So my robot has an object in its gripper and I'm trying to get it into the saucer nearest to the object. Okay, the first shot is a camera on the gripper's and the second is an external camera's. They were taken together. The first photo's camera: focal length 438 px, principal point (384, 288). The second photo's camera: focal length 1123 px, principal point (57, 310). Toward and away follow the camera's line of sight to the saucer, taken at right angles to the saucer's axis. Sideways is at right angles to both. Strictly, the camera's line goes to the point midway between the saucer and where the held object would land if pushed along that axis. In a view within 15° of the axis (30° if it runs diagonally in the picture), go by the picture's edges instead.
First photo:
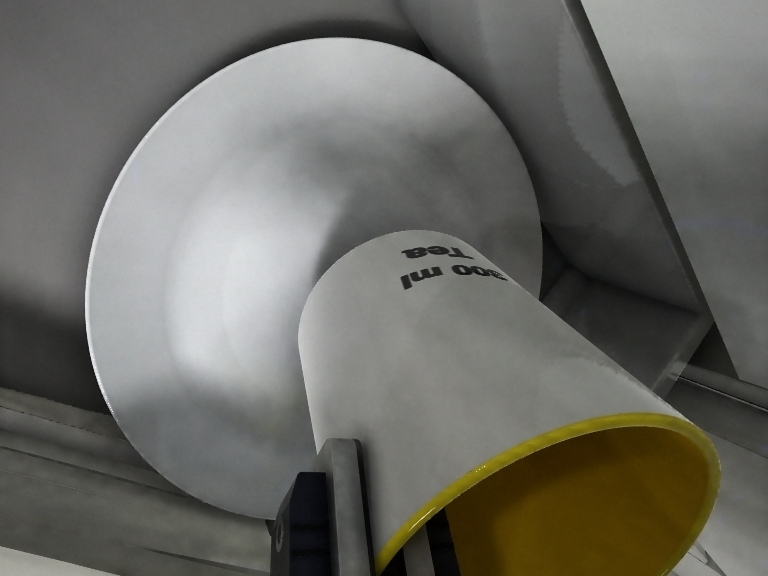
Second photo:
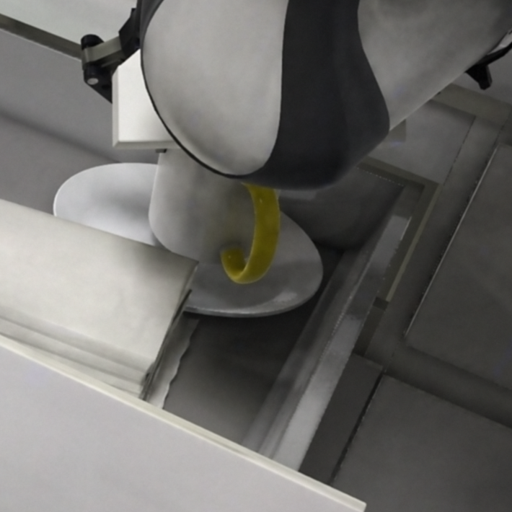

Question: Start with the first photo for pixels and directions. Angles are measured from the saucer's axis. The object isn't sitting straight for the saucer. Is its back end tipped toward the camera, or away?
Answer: Toward
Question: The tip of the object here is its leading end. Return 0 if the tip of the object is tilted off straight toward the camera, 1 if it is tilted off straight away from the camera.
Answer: 1
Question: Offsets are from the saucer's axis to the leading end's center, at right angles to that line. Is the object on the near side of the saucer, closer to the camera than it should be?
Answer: No
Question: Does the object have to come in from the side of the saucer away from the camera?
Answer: Yes
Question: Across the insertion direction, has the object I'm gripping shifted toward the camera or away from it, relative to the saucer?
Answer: It has shifted away from the camera.
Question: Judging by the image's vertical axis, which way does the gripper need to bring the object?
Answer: Up
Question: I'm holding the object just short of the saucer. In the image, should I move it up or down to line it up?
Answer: up
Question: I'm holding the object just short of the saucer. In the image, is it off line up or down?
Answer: down
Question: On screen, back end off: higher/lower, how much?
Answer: Lower, 17°
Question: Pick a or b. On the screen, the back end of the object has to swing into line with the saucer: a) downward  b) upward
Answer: b
